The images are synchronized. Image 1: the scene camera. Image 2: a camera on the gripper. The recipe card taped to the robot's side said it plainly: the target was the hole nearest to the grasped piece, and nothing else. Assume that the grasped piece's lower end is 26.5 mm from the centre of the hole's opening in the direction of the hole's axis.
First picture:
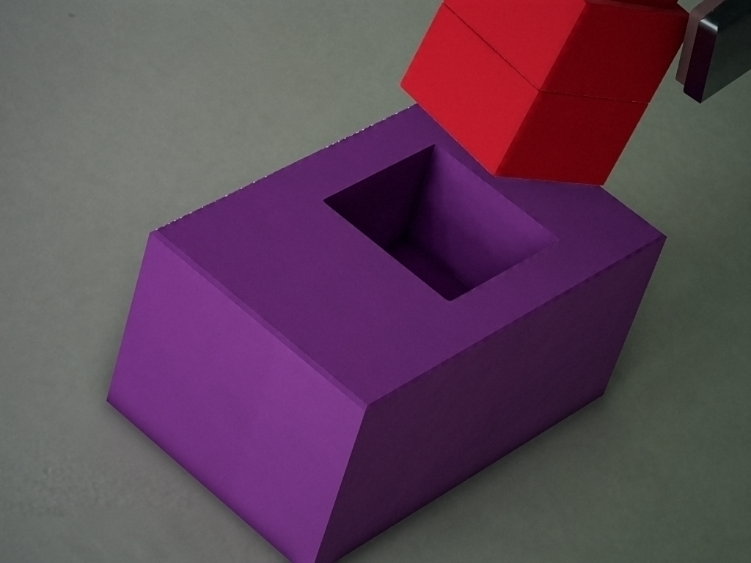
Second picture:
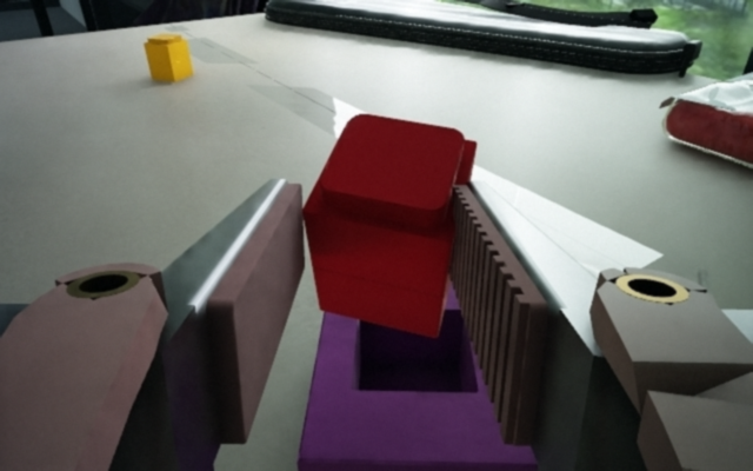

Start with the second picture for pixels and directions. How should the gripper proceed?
Swing the grasped piece's back end 18° away from the viewer, pivoting on its bottom. Roll it 14° anticlockwise, as seen from its back end. Shift the grasped piece 6.4 mm to the right. Then slide it straight in.
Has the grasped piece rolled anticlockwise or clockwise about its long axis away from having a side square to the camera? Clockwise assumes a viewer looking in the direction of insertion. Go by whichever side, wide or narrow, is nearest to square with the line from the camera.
clockwise
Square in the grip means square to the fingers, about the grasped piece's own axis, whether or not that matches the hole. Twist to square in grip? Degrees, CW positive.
-16°
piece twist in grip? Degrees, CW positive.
+16°
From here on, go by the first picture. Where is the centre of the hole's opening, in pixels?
(442, 220)
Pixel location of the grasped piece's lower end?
(501, 135)
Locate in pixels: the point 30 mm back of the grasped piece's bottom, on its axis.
(571, 4)
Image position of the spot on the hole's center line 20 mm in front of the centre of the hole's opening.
(467, 143)
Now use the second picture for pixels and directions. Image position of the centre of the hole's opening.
(412, 346)
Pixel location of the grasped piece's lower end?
(392, 275)
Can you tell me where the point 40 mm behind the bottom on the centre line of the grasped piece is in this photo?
(394, 168)
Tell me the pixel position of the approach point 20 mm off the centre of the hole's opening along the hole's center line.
(415, 294)
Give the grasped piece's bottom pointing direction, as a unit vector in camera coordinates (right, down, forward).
[0.01, 0.64, 0.77]
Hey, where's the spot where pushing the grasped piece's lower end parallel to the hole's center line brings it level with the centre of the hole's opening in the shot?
(391, 346)
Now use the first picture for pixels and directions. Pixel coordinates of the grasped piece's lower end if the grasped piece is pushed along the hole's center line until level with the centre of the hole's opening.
(466, 237)
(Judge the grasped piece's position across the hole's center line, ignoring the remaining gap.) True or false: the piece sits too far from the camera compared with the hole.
False
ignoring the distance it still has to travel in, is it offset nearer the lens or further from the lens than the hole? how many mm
nearer the lens, 2.9 mm
